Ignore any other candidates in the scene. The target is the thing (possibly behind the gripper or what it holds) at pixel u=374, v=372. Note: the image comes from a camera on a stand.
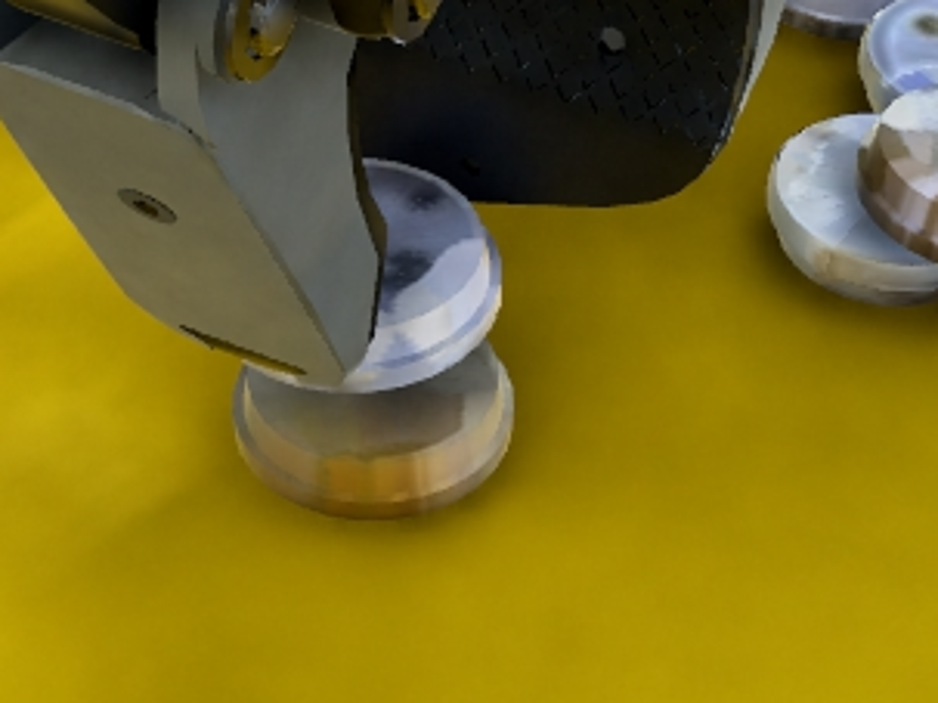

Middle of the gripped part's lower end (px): (356, 295)
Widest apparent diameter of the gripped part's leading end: 292 px
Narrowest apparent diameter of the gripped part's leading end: 193 px
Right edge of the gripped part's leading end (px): (501, 291)
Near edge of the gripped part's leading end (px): (357, 397)
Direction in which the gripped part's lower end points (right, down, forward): [-0.09, 0.70, 0.71]

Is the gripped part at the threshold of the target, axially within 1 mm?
No
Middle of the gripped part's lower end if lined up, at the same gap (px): (373, 301)
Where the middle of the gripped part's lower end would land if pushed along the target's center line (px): (357, 366)

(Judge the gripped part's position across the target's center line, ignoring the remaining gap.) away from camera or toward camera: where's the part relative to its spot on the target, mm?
away from camera, 1 mm

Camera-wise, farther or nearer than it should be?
Farther

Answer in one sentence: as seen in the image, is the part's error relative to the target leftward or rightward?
Its error is leftward.

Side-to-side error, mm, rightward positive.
-1 mm

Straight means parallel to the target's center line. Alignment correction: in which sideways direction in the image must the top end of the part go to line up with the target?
Right

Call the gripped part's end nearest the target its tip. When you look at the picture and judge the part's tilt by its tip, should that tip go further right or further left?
The tip should go further left.
